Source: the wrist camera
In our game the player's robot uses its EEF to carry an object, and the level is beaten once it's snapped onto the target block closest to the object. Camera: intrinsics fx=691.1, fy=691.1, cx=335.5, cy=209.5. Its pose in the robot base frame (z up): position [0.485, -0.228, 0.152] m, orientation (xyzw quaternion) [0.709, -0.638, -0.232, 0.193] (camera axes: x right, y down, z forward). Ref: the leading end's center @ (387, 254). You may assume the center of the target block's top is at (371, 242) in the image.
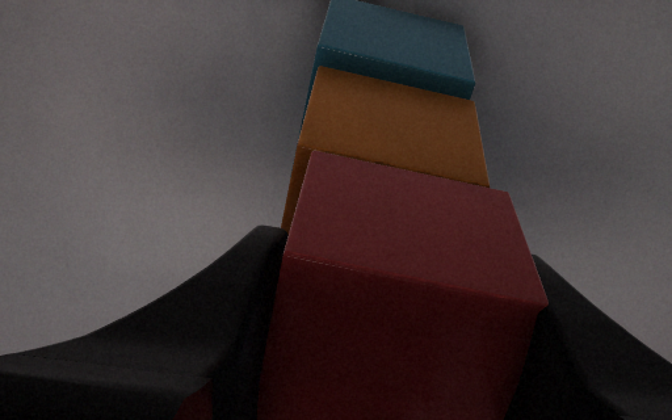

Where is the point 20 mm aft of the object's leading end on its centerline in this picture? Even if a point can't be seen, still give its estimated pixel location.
(386, 309)

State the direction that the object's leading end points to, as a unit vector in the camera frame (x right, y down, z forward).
[0.07, -0.45, 0.89]

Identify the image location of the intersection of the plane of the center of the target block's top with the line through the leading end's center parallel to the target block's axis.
(387, 240)

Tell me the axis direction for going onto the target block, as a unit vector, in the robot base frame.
[0.00, 0.00, -1.00]

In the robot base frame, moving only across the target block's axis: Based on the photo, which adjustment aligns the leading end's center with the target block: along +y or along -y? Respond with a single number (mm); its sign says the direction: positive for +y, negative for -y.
3.4

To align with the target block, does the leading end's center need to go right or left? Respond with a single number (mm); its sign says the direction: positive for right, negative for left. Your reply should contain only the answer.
-3.5

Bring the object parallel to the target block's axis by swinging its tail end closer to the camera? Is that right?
no

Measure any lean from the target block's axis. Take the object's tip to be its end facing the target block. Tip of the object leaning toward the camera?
No

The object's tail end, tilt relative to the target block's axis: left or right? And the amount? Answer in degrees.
0°

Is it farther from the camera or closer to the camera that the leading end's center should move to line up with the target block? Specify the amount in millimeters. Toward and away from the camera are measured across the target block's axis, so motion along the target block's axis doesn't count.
0.5 mm farther

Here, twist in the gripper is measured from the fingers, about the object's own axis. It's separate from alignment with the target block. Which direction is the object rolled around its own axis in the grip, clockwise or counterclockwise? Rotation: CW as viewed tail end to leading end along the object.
clockwise

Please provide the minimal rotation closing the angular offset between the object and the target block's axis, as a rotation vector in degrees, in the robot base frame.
[0, -8, 0]

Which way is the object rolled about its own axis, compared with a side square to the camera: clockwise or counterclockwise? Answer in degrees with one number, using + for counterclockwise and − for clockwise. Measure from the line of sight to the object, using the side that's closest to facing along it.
-13
